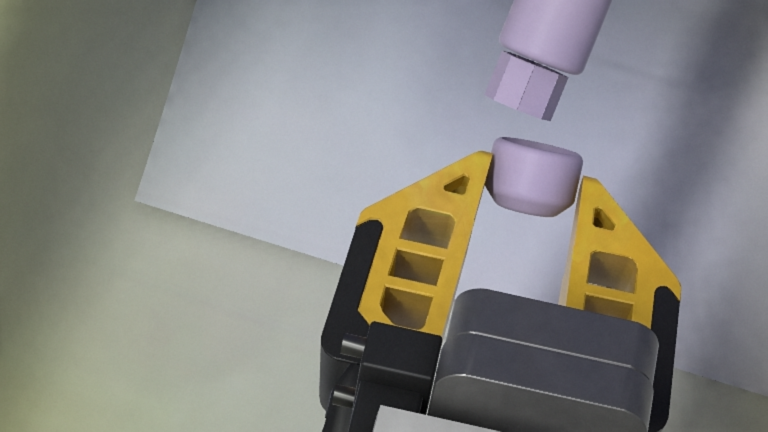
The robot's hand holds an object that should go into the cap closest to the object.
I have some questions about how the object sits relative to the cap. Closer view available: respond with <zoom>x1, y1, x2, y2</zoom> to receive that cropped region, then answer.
<zoom>410, 0, 610, 200</zoom>
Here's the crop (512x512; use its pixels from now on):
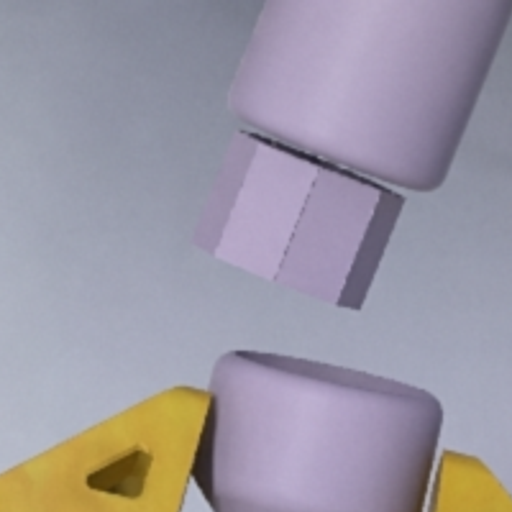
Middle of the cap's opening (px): (331, 374)
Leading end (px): (275, 276)
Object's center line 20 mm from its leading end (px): (356, 75)
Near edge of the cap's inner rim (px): (330, 382)
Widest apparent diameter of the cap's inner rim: 200 px
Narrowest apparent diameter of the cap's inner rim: 16 px
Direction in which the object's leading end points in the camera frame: [-0.37, 0.92, 0.12]
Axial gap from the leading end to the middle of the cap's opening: 7 mm
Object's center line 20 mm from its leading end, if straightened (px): (321, 65)
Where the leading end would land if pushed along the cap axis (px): (258, 350)

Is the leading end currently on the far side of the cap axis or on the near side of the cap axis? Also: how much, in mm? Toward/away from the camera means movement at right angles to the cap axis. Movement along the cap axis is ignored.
Unclear from this view: somewhere between 5 mm to the far side and 17 mm to the far side. A closer look or another angle would help.

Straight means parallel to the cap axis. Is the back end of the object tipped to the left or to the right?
right
